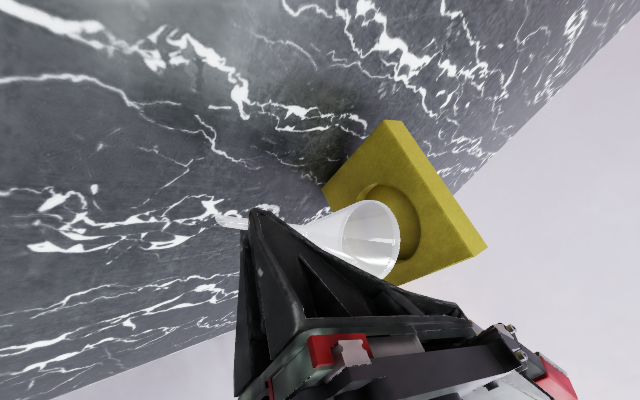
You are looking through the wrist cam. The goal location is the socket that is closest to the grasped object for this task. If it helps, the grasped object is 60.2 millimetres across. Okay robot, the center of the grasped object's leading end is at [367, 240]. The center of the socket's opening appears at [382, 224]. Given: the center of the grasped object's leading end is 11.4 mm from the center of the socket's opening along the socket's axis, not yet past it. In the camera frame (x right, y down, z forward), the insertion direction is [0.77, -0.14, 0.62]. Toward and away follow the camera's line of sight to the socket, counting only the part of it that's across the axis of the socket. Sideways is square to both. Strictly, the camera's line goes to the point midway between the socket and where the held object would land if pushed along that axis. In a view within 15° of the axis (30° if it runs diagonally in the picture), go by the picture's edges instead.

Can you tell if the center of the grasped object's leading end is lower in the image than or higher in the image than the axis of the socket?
Lower

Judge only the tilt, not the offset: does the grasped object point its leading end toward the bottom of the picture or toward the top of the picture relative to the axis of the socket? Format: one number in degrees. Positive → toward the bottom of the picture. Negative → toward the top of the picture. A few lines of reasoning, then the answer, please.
Leading end at [367, 240]
50 mm back along its center line: [310, 232]
If it were straight, that would be at [313, 260]
The difference has a component of 26.8 px toward the top of the picture
At about 1.61 px/mm, that's 26.8 / 1.61 = 16.6 mm
Its rear end leans asin(16.6 / 50) = 19° that way, so its leading end points toward the bottom of the picture
Answer: 19

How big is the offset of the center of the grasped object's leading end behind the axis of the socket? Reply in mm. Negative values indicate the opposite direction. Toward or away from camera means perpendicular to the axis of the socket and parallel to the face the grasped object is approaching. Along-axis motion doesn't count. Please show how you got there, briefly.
Leading end at [367, 240], socket at [382, 224]
Gap along the axis ≈ 11.4 mm
Pushed straight in, it lands at [376, 237]
Its miss has a component of 9.8 px away from the viewer
Scale that way ≈ 1.02 px/mm
Offset = 9.8 / 1.02 = 9.6 mm
Answer: 9.6
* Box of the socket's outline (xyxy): [352, 182, 420, 264]
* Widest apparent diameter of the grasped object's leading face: 83 px
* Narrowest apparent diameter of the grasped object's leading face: 59 px
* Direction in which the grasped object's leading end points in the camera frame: [0.82, 0.18, 0.54]
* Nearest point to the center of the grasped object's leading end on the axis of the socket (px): [372, 227]
